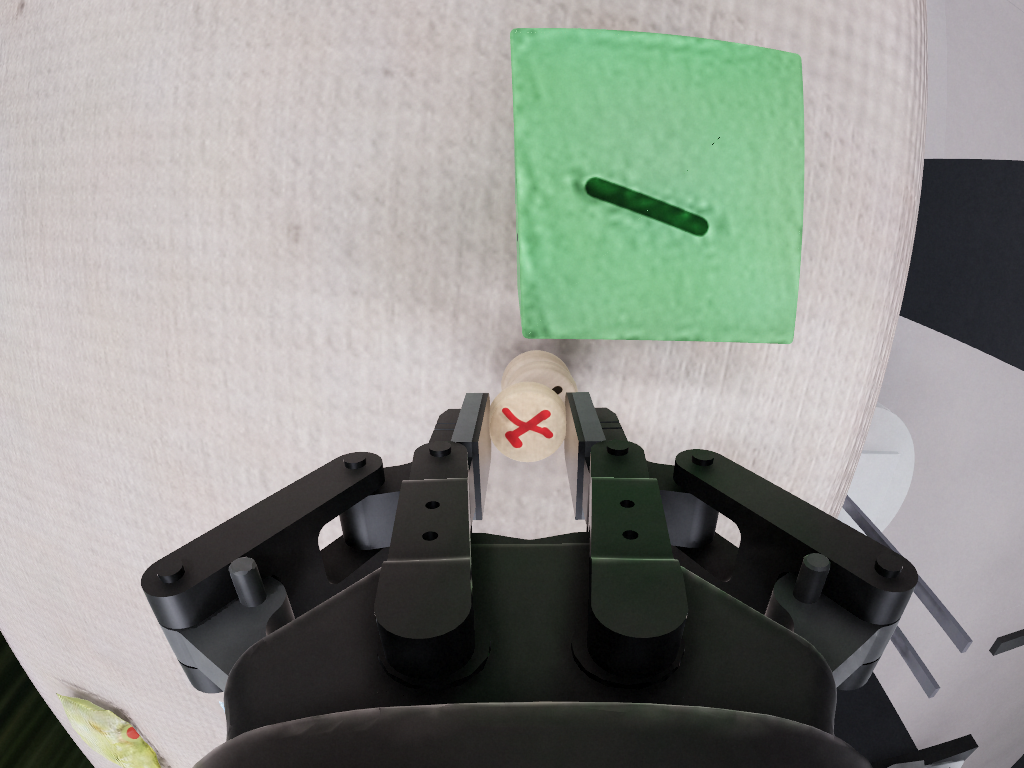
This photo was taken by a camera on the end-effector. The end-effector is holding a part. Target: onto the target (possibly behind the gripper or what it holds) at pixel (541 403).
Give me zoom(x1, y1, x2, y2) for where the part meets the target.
zoom(480, 310, 650, 480)
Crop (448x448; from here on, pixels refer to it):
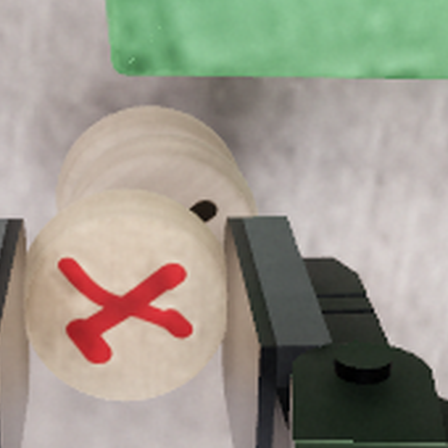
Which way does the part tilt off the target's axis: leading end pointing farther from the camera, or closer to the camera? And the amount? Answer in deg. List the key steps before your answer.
If it were straight, the part would be seen about 23° from end-on
It's seen about 23° from end-on
Its tail end leans 23 - 23 = 0°
So: 0°
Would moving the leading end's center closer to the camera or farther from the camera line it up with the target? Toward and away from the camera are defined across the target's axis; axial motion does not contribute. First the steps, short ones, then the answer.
Leading end at [125, 278], target at [162, 246]
Gap along the axis ≈ 5.9 mm
Pushed straight on, it lands at [125, 259]
Its miss has a component of 11.6 px farther from the camera
Scale that way ≈ 7.54 px/mm
Offset = 11.6 / 7.54 = 1.5 mm
So: closer
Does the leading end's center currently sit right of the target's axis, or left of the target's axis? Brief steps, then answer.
Leading end at [125, 278], target at [162, 246]
Gap along the axis ≈ 5.9 mm
Pushed straight on, it lands at [125, 259]
Its miss has a component of 37.6 px left
Scale that way ≈ 8.14 px/mm
Offset = 37.6 / 8.14 = 4.6 mm
So: left
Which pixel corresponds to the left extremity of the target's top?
[66, 250]
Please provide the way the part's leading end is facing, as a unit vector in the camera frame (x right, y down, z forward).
[0.02, -0.33, 0.94]
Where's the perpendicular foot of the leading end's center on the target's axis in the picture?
[163, 264]
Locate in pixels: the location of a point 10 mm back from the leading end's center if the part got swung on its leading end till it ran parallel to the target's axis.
[126, 313]
